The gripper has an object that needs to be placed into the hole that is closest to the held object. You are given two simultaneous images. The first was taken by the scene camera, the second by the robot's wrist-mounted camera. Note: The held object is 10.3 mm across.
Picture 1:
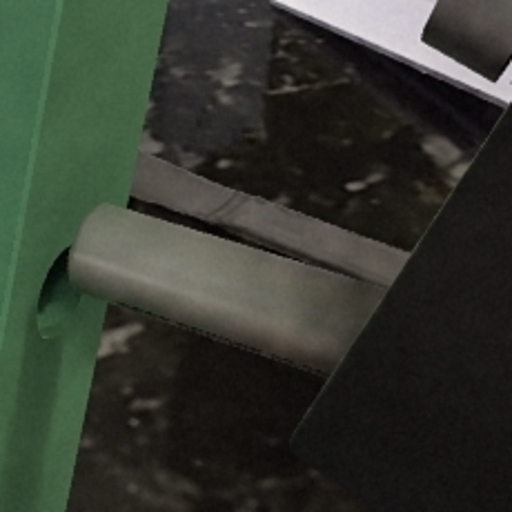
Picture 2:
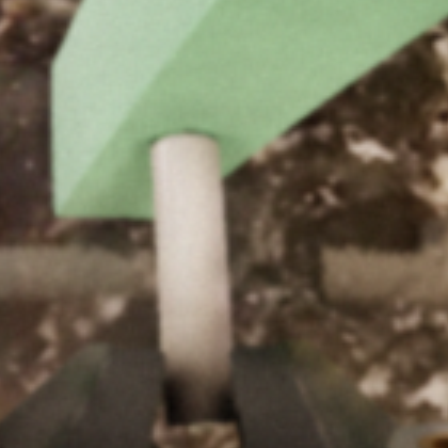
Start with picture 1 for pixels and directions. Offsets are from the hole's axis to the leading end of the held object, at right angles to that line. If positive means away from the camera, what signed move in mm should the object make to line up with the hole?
+5 mm
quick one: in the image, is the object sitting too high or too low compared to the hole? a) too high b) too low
a
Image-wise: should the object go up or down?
Down
